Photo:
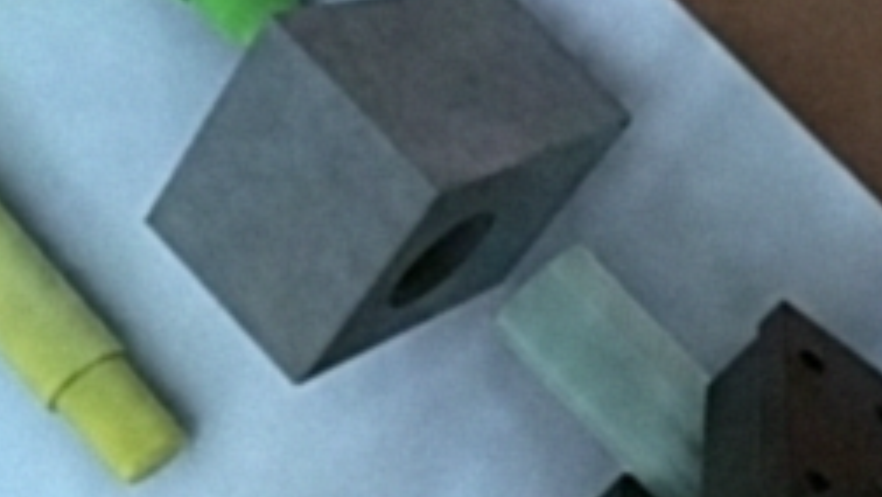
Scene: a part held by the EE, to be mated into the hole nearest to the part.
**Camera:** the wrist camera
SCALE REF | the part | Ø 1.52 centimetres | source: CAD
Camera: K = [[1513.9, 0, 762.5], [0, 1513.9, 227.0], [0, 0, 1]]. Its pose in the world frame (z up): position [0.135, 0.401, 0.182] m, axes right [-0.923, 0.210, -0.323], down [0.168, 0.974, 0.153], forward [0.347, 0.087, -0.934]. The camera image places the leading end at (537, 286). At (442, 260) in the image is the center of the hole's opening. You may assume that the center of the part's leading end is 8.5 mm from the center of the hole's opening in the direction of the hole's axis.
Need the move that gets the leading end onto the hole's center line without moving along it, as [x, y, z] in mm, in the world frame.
[0.8, 0.6, 11.3]
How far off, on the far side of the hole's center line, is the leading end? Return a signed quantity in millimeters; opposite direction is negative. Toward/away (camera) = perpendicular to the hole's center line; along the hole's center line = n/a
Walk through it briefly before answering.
Leading end at (537, 286), hole at (442, 260)
Gap along the axis ≈ 8.5 mm
Pushed straight in, it lands at (492, 239)
Its miss has a component of 18.7 px to the far side
Scale that way ≈ 1.98 px/mm
Offset = 18.7 / 1.98 = 9.4 mm
Answer: 9.4
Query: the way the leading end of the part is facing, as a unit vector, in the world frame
[0.56, -0.83, 0.03]
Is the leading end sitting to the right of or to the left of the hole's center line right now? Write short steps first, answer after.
Leading end at (537, 286), hole at (442, 260)
Gap along the axis ≈ 8.5 mm
Pushed straight in, it lands at (492, 239)
Its miss has a component of 50.9 px right
Scale that way ≈ 8.1 px/mm
Offset = 50.9 / 8.1 = 6.3 mm
Answer: right
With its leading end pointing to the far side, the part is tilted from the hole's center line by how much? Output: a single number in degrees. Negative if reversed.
-2
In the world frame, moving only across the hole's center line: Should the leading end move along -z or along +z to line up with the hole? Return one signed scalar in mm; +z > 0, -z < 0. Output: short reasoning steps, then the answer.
Move right ≈ -6.3 mm, along [-0.72, -0.50, -0.48]
Move to the far side ≈ -9.5 mm, along [0.39, 0.27, -0.88]
z: -6.3 × -0.48 + -9.5 × -0.88 = 11.4 mm
Answer: 11.4
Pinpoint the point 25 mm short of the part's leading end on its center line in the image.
(673, 427)
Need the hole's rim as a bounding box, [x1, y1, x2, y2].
[388, 211, 494, 308]
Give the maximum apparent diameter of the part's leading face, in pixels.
120 px
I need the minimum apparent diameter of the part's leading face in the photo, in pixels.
20 px
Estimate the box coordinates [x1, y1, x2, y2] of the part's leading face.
[492, 244, 581, 327]
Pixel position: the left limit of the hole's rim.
(390, 307)
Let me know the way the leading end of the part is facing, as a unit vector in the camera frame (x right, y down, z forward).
[-0.70, -0.71, 0.09]
